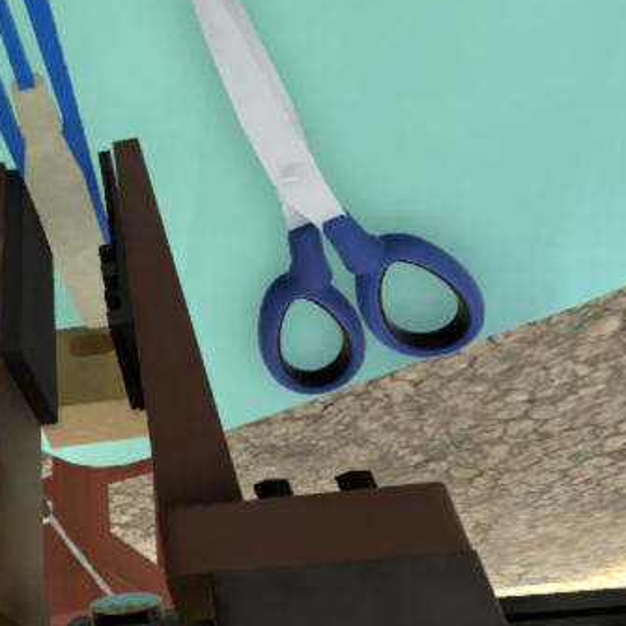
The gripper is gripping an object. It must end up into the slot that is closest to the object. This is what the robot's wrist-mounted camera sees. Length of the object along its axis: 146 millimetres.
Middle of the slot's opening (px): (93, 344)
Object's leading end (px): (107, 320)
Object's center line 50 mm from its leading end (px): (77, 234)
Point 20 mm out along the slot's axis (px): (88, 311)
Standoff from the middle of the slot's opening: 2.6 mm
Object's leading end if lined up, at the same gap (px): (92, 340)
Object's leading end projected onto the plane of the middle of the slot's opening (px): (108, 324)

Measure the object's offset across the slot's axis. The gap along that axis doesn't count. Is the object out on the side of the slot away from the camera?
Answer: Yes

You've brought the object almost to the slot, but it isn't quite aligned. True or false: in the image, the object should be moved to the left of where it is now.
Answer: True

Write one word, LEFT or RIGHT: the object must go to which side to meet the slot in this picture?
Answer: LEFT

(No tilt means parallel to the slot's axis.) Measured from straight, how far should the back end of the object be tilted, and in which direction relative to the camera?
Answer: 5°, away from the camera
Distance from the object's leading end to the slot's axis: 7.2 mm
